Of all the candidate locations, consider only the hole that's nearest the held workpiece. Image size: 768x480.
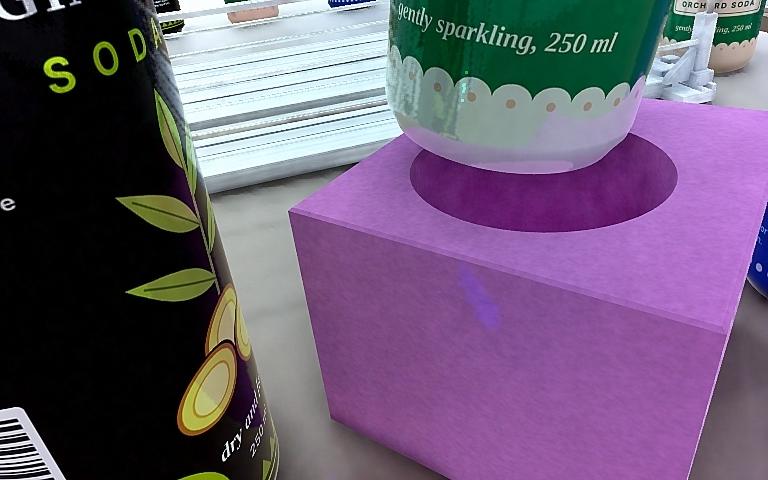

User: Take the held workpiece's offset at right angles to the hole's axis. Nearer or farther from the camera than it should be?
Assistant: farther
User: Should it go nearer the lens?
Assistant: Yes
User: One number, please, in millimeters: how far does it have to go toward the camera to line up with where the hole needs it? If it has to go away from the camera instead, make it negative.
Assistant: +6.0 mm
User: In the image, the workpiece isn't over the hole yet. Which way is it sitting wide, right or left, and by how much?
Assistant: Left, 7.8 mm
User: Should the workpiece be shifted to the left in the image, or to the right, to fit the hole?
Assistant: It should be shifted to the right.
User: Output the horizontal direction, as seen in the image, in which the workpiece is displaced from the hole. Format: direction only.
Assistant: left
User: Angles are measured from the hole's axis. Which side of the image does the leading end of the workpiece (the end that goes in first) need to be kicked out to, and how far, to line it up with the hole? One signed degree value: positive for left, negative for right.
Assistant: -9.1°
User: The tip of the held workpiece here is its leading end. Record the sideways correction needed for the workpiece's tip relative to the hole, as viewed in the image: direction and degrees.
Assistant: Right, 9.1°
